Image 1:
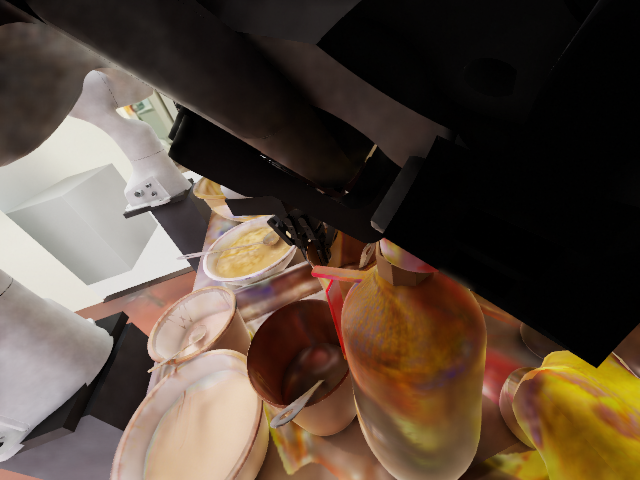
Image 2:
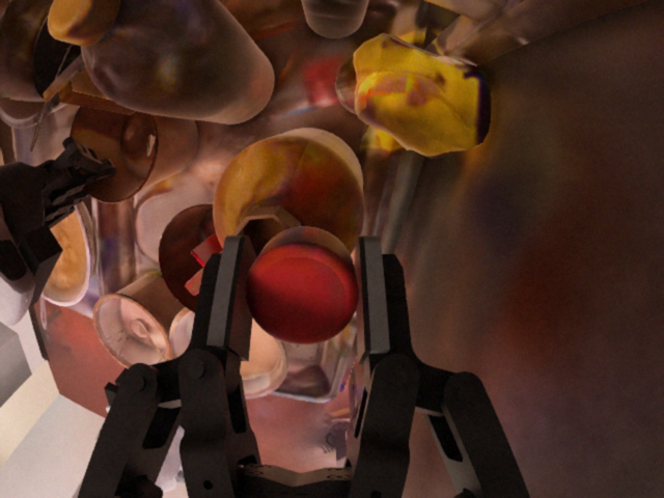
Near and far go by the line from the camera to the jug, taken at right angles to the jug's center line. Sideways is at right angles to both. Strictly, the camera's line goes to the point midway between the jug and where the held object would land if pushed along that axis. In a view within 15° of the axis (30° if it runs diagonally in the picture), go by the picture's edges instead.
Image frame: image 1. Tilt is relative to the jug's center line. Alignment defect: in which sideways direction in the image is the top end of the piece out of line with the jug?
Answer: Right
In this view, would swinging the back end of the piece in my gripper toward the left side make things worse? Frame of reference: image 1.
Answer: No
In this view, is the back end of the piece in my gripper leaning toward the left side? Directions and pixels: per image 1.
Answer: No
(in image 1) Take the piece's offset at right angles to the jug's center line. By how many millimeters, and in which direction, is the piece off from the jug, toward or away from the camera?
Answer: 16 mm toward the camera
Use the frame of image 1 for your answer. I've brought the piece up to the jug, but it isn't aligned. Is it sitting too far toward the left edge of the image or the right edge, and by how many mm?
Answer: The right edge, 9 mm
